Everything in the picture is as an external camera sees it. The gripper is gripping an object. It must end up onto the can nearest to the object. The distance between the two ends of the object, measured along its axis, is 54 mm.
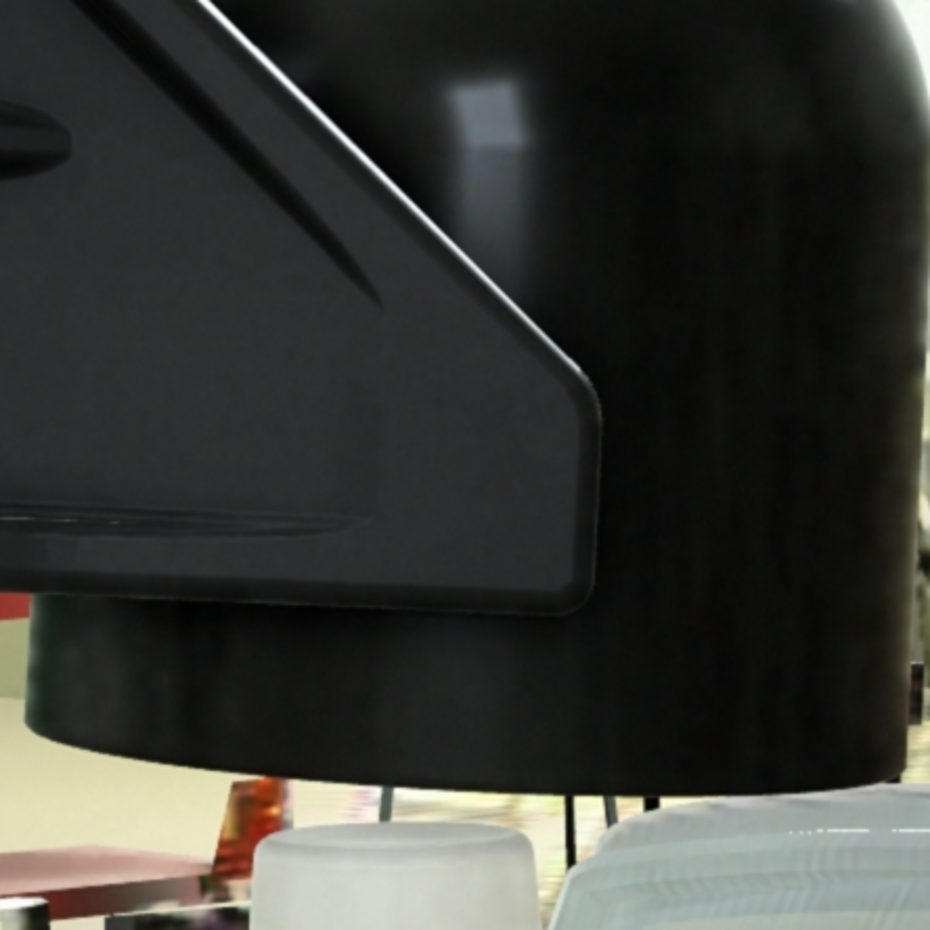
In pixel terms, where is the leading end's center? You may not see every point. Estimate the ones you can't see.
x=464, y=744
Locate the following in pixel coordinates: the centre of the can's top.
x=391, y=833
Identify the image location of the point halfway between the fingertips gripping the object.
x=634, y=474
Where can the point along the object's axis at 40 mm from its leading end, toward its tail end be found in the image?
x=499, y=67
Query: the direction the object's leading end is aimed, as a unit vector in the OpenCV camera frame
[-0.05, 1.00, 0.07]
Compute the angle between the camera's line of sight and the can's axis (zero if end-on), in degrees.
84.4 degrees
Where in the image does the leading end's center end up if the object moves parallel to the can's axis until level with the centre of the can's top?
x=465, y=817
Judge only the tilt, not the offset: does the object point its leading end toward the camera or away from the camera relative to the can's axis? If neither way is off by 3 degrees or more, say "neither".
neither
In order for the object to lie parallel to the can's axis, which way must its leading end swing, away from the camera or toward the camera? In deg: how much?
toward, 1.2 degrees
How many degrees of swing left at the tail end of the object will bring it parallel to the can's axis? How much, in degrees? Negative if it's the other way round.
3.9
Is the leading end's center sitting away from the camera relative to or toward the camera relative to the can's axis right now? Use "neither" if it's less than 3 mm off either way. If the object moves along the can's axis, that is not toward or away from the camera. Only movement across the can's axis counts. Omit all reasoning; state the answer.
away
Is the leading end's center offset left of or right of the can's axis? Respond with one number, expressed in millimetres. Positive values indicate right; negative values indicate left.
4.3
